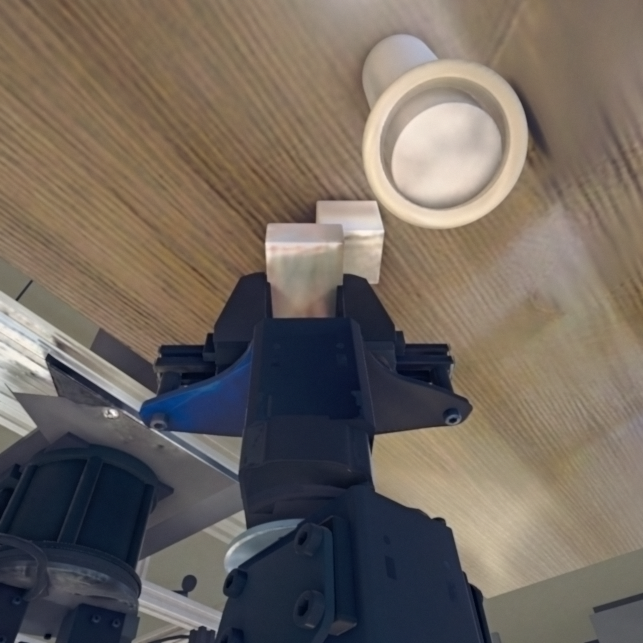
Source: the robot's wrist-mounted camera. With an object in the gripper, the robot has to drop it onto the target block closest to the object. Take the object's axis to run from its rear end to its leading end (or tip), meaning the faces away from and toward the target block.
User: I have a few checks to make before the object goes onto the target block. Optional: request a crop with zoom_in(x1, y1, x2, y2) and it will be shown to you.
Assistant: zoom_in(170, 100, 480, 410)
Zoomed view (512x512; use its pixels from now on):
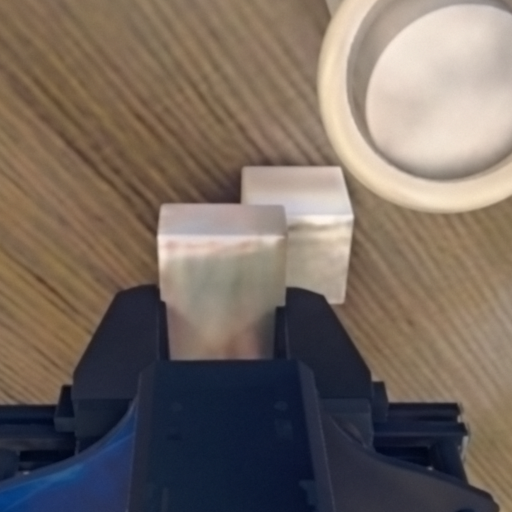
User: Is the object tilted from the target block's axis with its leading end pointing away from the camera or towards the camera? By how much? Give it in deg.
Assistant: 0°
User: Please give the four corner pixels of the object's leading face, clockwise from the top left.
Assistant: [160, 202], [285, 203], [274, 396], [170, 396]
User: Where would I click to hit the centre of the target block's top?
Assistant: [296, 262]
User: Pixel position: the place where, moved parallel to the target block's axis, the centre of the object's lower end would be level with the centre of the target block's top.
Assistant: [222, 269]
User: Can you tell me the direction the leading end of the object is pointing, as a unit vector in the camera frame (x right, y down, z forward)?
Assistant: [-0.03, -0.63, 0.78]
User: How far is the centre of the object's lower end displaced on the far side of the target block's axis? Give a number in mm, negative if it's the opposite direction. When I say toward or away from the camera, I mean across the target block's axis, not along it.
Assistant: 0.5
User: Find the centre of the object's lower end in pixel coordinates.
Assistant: [222, 308]
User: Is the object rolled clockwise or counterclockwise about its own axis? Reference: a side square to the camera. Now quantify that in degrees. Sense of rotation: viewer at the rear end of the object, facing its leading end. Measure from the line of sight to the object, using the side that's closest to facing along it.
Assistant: clockwise, 1°
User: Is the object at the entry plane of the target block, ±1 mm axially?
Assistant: no
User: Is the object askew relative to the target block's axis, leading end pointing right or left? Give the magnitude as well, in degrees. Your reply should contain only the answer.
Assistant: 0°
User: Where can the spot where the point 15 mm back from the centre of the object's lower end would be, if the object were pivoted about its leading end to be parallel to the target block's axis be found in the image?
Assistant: [223, 344]
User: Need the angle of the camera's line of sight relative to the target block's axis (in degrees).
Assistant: 33°
